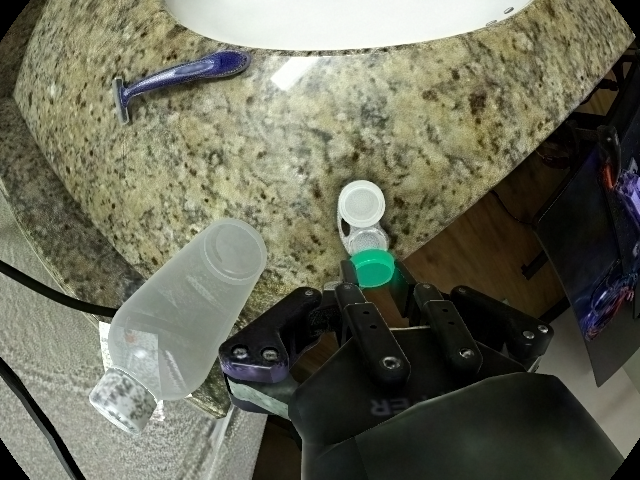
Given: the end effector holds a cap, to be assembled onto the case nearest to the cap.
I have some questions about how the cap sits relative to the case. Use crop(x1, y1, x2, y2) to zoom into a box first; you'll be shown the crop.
crop(310, 200, 410, 300)
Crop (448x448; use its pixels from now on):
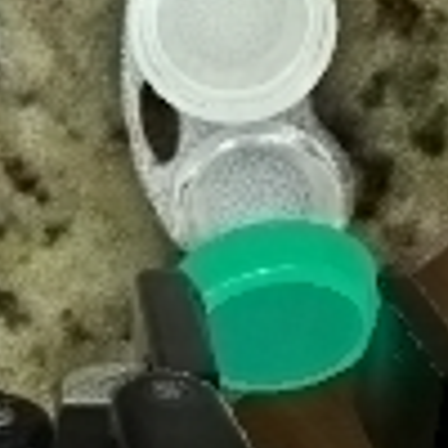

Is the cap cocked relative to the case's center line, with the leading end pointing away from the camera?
no

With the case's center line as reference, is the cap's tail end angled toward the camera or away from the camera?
away

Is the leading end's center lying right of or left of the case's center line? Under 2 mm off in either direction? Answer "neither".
neither

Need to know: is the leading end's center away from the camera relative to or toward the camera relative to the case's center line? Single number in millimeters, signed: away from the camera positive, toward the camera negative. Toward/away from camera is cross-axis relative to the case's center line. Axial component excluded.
3.8
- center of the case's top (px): x=260, y=214
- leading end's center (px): x=272, y=289
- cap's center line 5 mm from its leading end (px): x=276, y=316
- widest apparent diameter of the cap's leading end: 210 px
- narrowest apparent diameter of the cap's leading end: 129 px
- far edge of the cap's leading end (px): x=280, y=349
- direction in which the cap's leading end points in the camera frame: [0.01, -0.72, 0.70]
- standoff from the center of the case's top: 16.7 mm
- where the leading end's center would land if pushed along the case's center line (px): x=264, y=235
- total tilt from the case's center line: 20 deg
